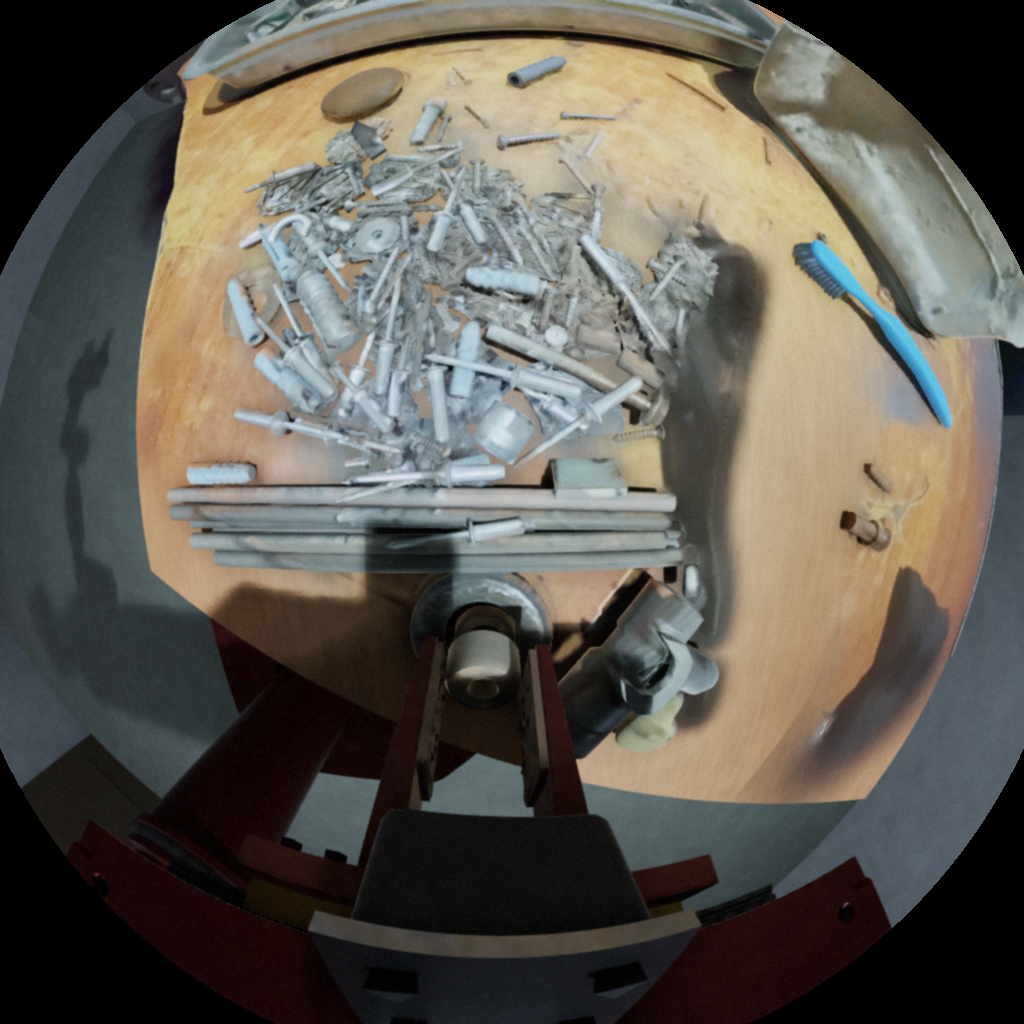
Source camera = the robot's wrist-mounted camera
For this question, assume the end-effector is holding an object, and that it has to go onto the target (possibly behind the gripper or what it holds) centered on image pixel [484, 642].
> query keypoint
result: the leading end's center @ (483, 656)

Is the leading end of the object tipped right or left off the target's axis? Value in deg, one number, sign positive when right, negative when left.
-1
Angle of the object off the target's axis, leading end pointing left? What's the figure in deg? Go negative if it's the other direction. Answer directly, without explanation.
1
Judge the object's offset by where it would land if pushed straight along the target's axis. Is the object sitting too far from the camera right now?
No
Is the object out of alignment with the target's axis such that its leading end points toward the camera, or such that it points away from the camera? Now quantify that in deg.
Toward, 17 degrees
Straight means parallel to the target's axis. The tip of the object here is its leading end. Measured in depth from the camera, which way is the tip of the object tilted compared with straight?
Toward the camera
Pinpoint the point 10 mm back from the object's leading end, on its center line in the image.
(483, 679)
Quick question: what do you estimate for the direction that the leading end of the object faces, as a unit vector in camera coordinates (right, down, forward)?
[-0.04, -0.39, 0.92]
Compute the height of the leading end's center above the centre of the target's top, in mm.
15 mm
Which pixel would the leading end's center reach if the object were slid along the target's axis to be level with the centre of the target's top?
(484, 636)
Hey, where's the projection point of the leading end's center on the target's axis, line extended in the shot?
(483, 662)
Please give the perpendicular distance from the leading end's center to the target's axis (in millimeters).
2 mm
